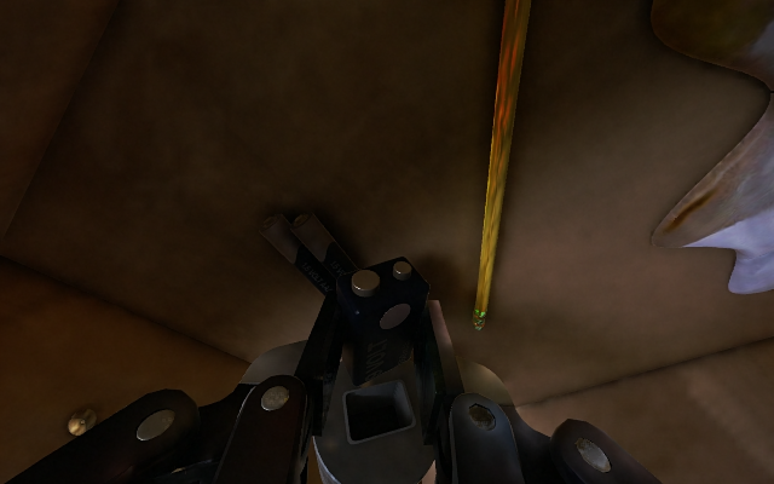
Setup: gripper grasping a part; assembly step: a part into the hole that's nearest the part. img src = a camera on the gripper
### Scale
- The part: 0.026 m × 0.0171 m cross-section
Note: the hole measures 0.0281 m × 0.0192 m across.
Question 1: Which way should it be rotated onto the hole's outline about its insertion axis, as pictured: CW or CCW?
CW

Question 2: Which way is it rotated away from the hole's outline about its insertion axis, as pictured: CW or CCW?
CCW

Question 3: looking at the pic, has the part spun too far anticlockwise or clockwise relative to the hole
anticlockwise

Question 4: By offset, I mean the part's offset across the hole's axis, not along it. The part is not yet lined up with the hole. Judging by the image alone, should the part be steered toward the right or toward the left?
Toward the right

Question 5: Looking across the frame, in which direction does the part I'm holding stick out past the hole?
To the left.

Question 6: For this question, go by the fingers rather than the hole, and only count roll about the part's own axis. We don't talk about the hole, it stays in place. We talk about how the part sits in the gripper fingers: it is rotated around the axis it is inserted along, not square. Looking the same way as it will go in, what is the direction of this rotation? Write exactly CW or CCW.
CCW

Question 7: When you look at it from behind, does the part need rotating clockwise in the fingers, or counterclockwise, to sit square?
clockwise

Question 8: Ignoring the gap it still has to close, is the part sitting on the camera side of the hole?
No

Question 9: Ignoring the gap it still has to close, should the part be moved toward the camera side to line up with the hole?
Yes
